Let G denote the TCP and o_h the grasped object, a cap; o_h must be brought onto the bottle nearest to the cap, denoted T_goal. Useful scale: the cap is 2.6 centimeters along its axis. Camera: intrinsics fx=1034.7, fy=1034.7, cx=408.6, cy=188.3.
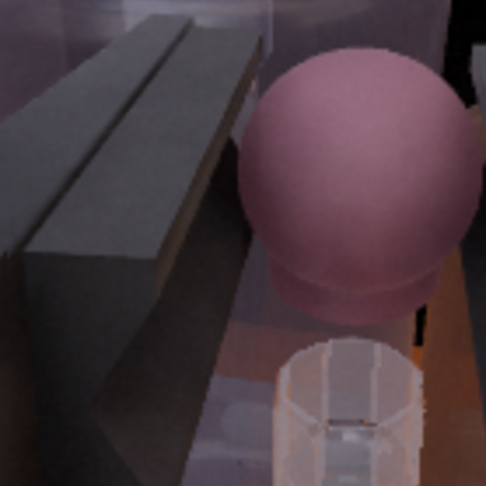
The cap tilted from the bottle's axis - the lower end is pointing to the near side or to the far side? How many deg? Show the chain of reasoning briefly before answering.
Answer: Lower end at [355, 268]
20 mm back along its center line: [364, 112]
If it were straight, that would be at [362, 105]
The difference has a component of 6.5 px to the near side
At about 4.33 px/mm, that's 6.5 / 4.33 = 1.5 mm
Its back end leans asin(1.5 / 20) = 4° that way, so its lower end points to the far side
=> 4° to the far side
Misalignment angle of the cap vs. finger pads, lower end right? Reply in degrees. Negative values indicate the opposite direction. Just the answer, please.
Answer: 0
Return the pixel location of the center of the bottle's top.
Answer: [351, 382]
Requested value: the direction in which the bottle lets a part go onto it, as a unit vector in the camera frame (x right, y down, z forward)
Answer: [-0.06, 0.86, 0.50]
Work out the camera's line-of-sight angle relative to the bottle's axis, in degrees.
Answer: 49
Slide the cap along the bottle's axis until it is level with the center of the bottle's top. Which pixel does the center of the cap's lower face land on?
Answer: [349, 382]
